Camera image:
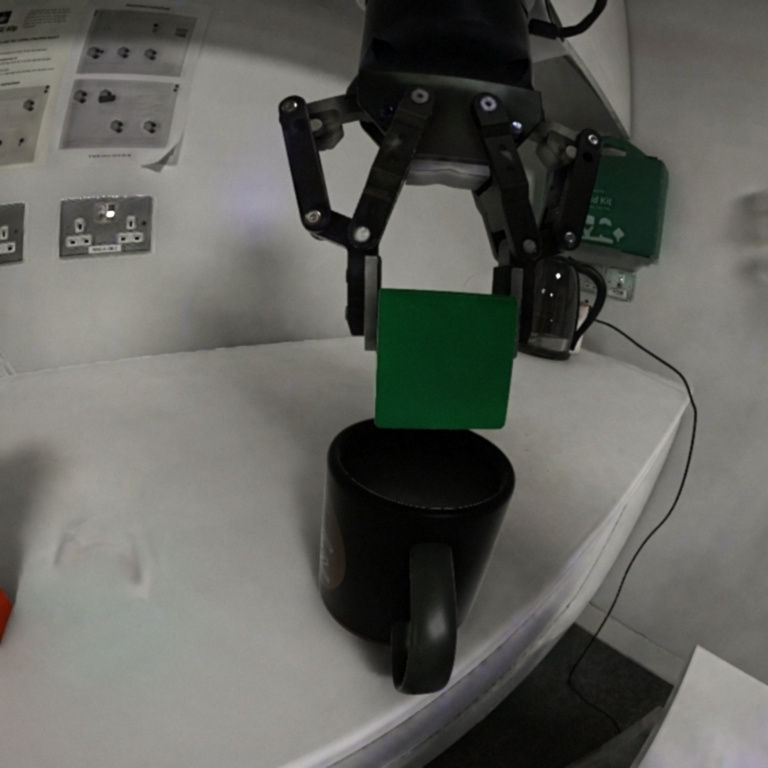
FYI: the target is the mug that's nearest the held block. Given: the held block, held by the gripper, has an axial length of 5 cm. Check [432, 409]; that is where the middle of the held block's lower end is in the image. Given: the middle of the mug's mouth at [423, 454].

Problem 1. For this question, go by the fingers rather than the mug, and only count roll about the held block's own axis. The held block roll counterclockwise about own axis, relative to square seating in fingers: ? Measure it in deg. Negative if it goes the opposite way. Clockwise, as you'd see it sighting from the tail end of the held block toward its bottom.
1
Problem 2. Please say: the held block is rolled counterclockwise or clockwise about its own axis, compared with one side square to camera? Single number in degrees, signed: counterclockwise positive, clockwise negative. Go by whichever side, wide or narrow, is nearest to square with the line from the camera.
10
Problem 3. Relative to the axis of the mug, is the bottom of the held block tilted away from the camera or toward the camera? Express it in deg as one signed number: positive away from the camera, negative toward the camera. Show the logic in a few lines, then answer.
If it were straight, the held block would be seen about 68° from end-on
It's seen about 72° from end-on
Its tail end leans 72 - 68 = 4° away from the camera, so its bottom points toward the camera
Final answer: -4
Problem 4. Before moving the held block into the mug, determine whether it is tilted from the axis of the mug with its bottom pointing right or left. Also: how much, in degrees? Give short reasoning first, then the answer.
Bottom at [432, 409]
50 mm back along its center line: [439, 290]
If it were straight, that would be at [450, 292]
The difference has a component of 11.4 px left
At about 2.51 px/mm, that's 11.4 / 2.51 = 4.5 mm
Its tail end leans asin(4.5 / 50) = 5° that way, so its bottom points right
Final answer: 5° right
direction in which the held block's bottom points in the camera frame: [-0.04, 0.97, 0.25]
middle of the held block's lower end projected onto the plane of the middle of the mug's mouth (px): [423, 455]
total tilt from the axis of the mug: 7°
